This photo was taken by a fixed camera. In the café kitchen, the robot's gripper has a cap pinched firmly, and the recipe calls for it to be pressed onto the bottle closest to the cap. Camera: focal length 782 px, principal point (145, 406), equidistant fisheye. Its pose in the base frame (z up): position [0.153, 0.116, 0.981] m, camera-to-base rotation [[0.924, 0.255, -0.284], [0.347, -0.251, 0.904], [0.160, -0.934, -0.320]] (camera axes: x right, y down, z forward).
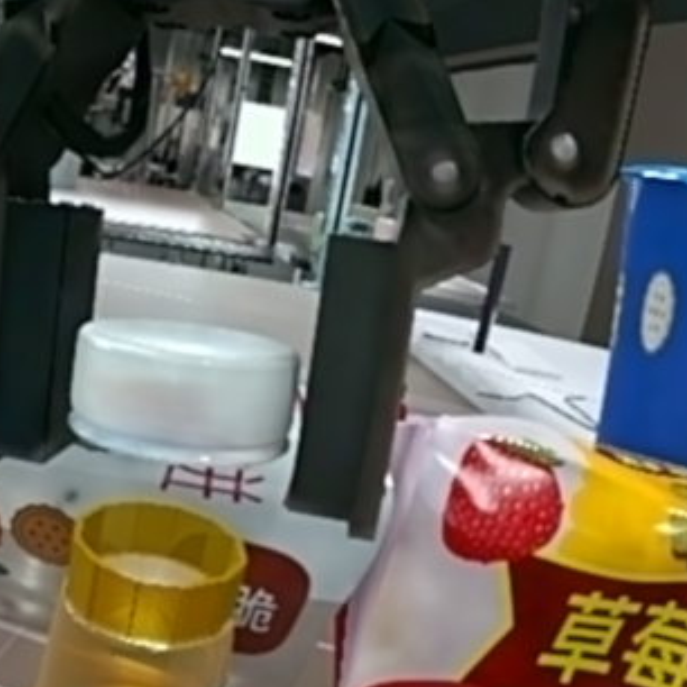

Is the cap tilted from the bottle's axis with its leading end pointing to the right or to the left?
right

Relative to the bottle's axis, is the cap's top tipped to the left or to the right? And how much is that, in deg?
3.4° left

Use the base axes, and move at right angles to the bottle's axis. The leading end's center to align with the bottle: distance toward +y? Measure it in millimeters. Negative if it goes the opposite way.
1

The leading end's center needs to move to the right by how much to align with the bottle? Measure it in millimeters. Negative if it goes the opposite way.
0

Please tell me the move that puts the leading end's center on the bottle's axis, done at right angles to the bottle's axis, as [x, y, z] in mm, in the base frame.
[0.1, 0.5, 0.0]

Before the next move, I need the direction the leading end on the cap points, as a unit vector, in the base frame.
[0.08, -0.07, -0.99]

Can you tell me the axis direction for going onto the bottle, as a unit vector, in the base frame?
[0.00, 0.00, -1.00]

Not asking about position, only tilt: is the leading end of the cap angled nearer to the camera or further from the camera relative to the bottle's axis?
nearer
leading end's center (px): (179, 432)
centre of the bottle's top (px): (160, 539)
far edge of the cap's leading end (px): (184, 407)
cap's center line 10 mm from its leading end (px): (186, 376)
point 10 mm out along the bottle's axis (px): (169, 491)
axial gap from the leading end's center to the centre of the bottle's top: 22 mm
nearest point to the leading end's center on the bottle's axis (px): (181, 431)
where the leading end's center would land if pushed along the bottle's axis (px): (158, 540)
